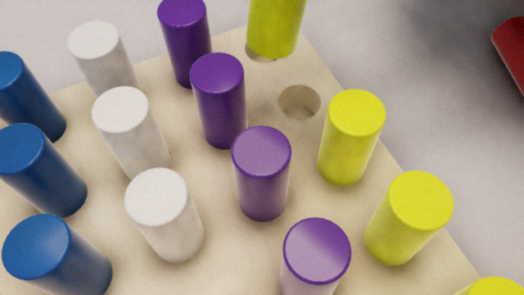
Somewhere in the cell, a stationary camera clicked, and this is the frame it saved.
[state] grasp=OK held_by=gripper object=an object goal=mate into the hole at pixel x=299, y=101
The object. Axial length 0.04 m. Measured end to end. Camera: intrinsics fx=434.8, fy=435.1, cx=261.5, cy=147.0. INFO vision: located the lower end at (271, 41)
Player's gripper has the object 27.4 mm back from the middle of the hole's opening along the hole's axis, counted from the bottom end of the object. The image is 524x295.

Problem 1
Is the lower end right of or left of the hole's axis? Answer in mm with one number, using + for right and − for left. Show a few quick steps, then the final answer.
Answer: Lower end at (271, 41), hole at (299, 101)
Gap along the axis ≈ 27.4 mm
Pushed straight in, it lands at (271, 99)
Its miss has a component of 28.4 px left
Scale that way ≈ 3.01 px/mm
Offset = 28.4 / 3.01 = 9.4 mm
=> -9.4
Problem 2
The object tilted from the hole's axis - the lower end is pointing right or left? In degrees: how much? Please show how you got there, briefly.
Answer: Lower end at (271, 41)
10 mm back along its center line: (276, 12)
If it were straight, that would be at (272, 13)
The difference has a component of 4.4 px right
At about 3.86 px/mm, that's 4.4 / 3.86 = 1.1 mm
Its back end leans asin(1.1 / 10) = 6° that way, so its lower end points left
=> Left, 6 degrees
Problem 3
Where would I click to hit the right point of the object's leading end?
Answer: (297, 44)
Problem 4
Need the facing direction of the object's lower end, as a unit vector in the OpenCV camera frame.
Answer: [-0.11, 0.55, 0.83]
